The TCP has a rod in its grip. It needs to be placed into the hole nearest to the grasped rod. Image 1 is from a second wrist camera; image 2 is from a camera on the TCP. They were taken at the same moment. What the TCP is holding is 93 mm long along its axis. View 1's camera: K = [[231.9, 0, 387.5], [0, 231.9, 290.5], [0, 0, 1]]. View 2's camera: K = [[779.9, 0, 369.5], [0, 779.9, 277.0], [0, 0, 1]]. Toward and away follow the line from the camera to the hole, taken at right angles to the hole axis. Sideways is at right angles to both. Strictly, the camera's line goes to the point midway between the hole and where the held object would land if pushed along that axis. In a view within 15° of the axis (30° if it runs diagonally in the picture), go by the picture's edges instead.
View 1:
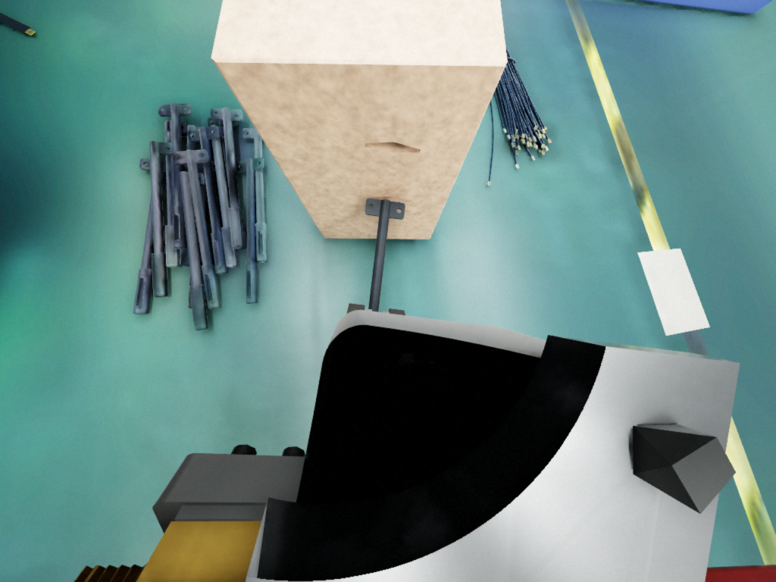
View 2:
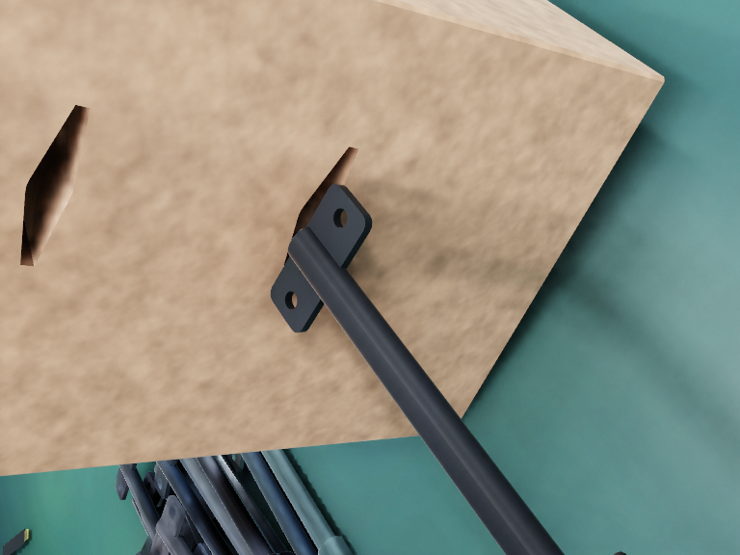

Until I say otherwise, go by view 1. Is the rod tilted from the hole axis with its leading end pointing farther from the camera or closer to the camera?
Closer
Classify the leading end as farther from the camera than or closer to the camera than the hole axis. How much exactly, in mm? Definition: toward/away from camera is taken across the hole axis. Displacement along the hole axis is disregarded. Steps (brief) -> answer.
View 1: leading end at [386, 200], hole at [391, 199]
View 2: leading end at [300, 239], hole at [315, 214]
Let g be the gap along the axis, d the offset away from view 1's camera, and s the offset to the right in view 1
s ≈ -2.3 mm
In view 1 it looks 0.7 mm out along the axis: 0.84 g + 0.54 d + 0.01 s = 0.7
In view 2 it looks -3.1 mm across the axis (right is positive): 0.68 d + 0.73 s = -3.1
Solving: g = 2.2 mm, d = -2.1 mm
Final answer: Closer, 2.1 mm
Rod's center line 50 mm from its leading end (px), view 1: [373, 309]
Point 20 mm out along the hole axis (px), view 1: [390, 239]
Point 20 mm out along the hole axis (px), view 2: [388, 322]
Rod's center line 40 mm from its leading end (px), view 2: [511, 523]
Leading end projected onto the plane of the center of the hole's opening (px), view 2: [294, 229]
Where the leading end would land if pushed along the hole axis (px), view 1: [386, 196]
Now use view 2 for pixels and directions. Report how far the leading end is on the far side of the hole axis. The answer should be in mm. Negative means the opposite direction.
0.1
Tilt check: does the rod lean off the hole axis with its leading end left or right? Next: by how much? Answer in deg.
Left, 4°
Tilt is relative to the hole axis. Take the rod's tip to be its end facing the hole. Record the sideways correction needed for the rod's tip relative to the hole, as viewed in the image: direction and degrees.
Right, 4°
